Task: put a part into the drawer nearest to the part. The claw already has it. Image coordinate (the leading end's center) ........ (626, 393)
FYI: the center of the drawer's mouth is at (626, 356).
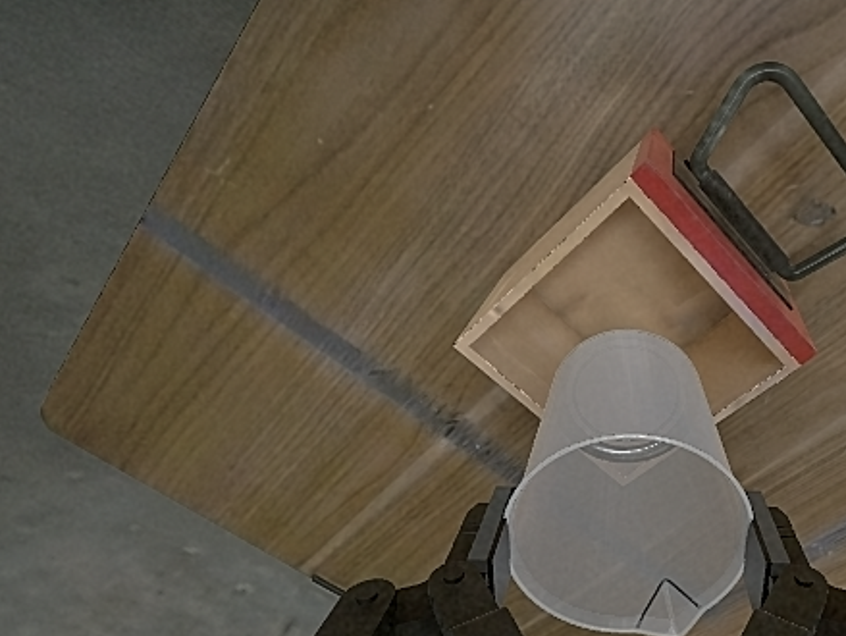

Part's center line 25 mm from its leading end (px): (627, 421)
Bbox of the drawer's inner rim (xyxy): [467, 195, 786, 477]
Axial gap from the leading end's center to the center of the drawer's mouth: 7.1 mm
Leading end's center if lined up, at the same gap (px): (625, 364)
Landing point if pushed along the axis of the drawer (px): (627, 385)

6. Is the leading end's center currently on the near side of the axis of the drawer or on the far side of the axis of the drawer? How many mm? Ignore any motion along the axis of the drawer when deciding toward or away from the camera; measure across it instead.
15.1 mm to the far side

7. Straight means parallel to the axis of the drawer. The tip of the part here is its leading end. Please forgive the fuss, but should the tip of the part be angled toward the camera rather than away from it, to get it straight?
Yes

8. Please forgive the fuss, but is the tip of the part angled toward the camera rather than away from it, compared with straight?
No

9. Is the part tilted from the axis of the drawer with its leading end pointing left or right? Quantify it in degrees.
4 deg left

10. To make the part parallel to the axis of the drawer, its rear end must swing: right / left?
Left
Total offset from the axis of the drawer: 15.3 mm
